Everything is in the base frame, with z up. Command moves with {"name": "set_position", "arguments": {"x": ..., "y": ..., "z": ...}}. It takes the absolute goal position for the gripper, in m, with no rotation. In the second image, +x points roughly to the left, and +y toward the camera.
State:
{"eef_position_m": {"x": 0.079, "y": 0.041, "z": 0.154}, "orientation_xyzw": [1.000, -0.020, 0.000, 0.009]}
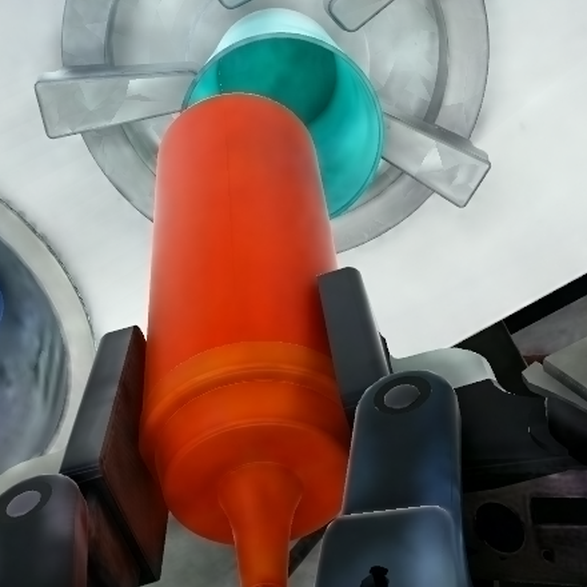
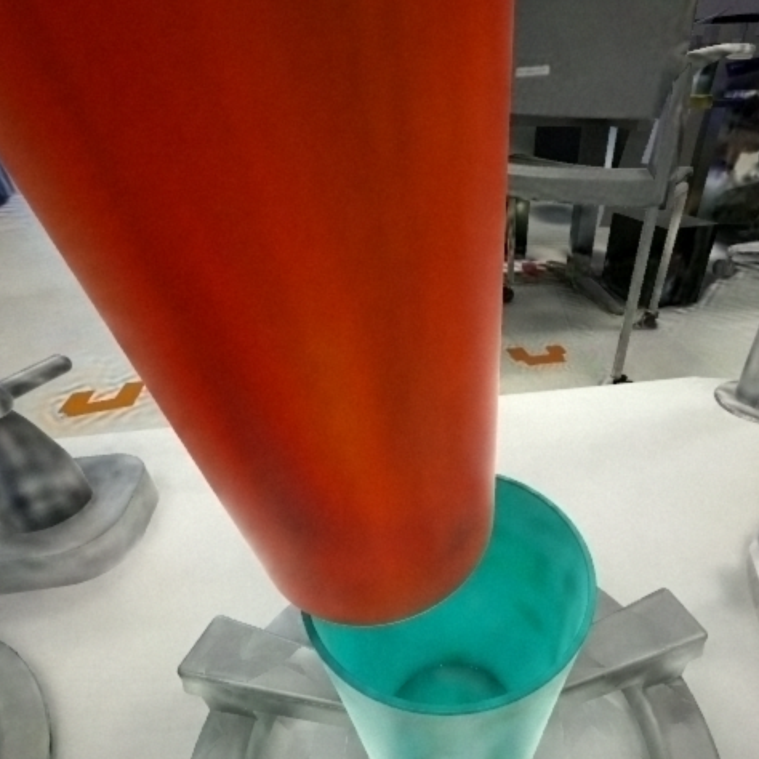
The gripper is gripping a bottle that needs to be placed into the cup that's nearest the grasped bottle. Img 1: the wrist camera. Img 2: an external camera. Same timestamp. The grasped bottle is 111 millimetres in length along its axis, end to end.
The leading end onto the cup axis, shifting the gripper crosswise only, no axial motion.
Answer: {"name": "set_position", "arguments": {"x": 0.068, "y": 0.042, "z": 0.154}}
